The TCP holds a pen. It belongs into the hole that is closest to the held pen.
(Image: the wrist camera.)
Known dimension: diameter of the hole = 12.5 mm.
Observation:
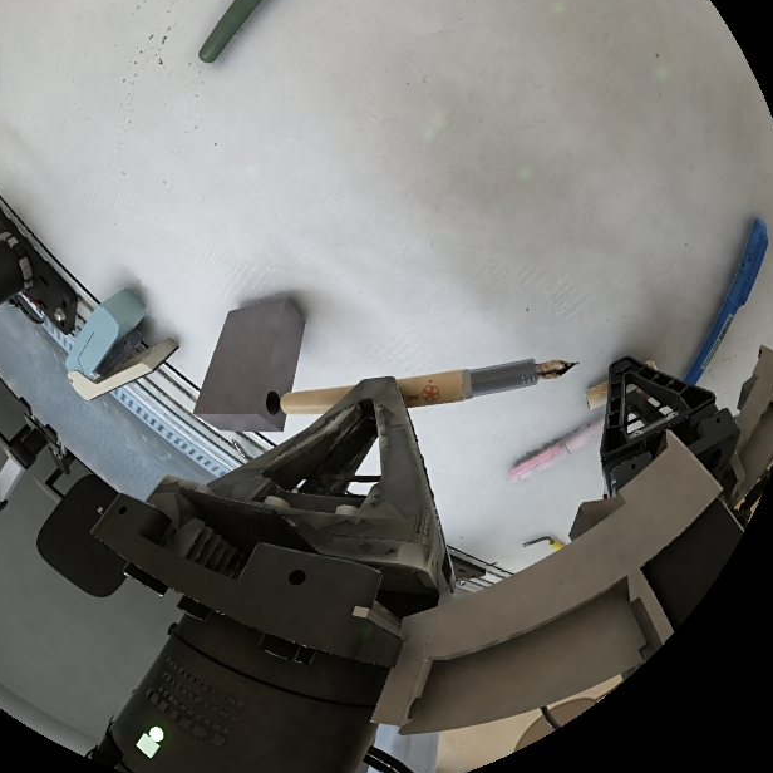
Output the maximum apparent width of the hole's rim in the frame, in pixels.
24 px
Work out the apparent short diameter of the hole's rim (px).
14 px
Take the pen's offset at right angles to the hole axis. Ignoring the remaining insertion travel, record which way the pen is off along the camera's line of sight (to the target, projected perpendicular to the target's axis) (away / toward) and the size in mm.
Toward, 9 mm
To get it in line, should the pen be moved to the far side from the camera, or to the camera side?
To the far side from the camera, 9 mm.
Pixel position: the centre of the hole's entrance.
x=273, y=403
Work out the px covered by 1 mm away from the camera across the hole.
1.1
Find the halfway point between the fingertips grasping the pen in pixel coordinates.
x=383, y=390
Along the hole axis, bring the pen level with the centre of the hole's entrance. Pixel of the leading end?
x=263, y=404
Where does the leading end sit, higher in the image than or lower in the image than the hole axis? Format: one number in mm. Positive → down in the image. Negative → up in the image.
1
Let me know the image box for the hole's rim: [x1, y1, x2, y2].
[266, 390, 280, 415]
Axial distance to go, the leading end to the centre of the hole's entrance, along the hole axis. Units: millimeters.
12 mm
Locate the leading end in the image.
x=283, y=403
